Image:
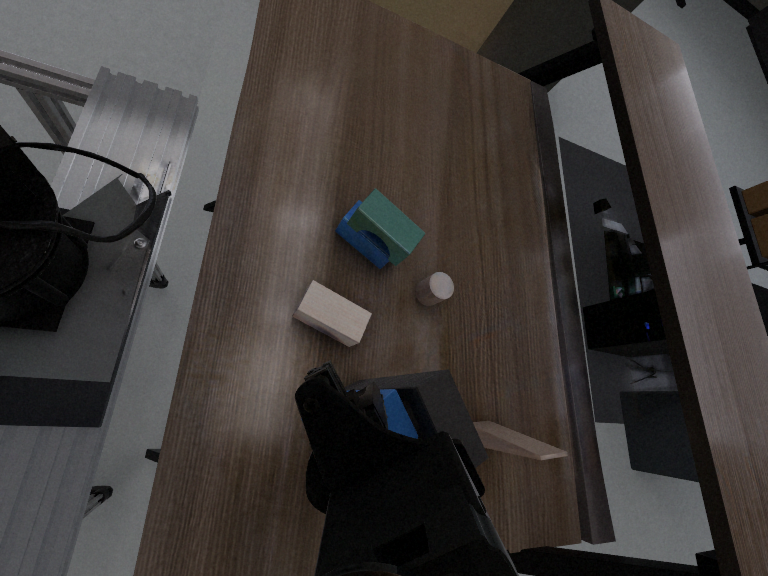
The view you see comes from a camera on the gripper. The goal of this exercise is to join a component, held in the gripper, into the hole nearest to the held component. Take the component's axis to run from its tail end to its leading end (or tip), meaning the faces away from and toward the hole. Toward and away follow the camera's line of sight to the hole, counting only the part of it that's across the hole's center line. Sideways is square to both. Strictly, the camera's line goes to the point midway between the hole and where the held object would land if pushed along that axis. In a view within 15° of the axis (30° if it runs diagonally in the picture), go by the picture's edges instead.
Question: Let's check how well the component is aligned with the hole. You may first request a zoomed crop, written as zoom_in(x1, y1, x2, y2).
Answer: zoom_in(300, 310, 470, 480)
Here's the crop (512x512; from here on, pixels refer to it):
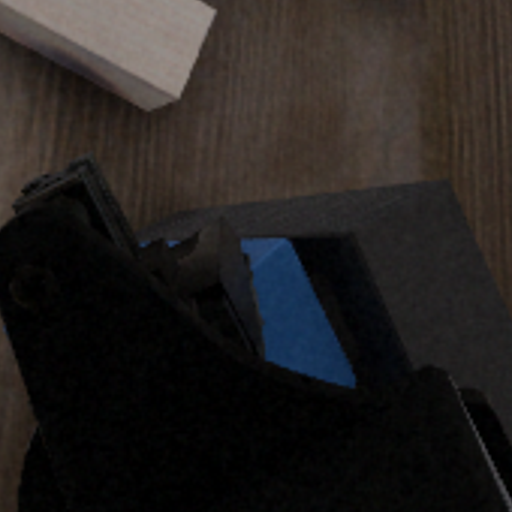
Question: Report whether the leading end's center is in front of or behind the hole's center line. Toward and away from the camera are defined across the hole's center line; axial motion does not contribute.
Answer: In front
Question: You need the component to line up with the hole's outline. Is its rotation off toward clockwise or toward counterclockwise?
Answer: It's off toward clockwise.
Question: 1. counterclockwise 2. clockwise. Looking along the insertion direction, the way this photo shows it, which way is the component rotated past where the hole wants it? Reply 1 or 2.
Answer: 2
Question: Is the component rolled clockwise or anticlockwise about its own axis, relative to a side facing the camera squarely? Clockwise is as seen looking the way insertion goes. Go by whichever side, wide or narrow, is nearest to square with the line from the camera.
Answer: Clockwise
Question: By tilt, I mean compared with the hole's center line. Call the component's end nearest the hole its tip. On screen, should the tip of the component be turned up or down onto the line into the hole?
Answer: down
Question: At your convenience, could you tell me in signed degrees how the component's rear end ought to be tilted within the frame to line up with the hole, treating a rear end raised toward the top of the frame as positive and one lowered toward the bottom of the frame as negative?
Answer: +10°
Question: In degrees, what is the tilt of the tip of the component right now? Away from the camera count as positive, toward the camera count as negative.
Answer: +11°
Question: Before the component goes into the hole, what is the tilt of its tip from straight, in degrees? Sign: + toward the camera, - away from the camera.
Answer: -11°
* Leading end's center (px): (221, 304)
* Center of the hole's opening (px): (288, 346)
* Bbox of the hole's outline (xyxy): [203, 269, 400, 447]
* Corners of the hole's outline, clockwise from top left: (203, 269), (325, 273), (400, 447), (259, 402)
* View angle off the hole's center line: 70°
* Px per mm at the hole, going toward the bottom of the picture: 5.1
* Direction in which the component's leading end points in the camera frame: [0.67, -0.36, 0.65]
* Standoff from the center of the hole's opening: 12 mm
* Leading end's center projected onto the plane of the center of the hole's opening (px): (271, 276)
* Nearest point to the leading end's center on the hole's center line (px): (239, 375)
